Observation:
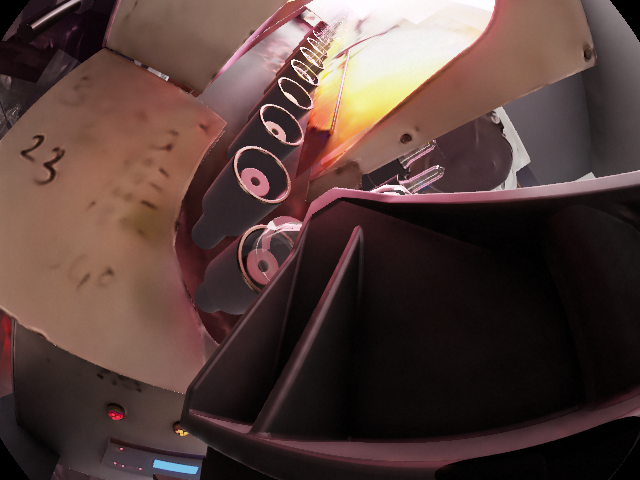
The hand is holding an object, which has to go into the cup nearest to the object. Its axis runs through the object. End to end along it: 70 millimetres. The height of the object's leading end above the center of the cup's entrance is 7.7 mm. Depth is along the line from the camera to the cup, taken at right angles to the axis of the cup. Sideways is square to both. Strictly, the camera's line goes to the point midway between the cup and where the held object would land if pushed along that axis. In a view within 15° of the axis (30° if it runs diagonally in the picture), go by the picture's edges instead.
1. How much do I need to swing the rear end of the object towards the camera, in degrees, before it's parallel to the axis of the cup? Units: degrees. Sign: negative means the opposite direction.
-2

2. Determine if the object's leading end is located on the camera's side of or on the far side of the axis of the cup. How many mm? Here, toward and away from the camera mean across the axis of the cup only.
camera's side, 5.2 mm

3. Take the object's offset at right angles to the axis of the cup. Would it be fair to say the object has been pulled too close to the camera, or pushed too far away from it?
pulled

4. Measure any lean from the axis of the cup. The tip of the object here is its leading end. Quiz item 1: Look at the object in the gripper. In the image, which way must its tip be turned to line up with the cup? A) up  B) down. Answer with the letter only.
B

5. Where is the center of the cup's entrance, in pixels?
x=273, y=260

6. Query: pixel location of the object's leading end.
x=274, y=259

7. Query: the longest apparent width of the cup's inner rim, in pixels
70 px

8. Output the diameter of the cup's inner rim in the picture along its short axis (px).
53 px

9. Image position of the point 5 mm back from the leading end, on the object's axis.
x=281, y=257

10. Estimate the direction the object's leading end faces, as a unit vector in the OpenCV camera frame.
[-0.70, 0.30, 0.65]

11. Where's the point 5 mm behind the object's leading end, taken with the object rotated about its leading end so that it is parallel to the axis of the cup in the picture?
x=281, y=256

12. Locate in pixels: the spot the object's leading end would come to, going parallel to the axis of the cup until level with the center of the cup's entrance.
x=265, y=265
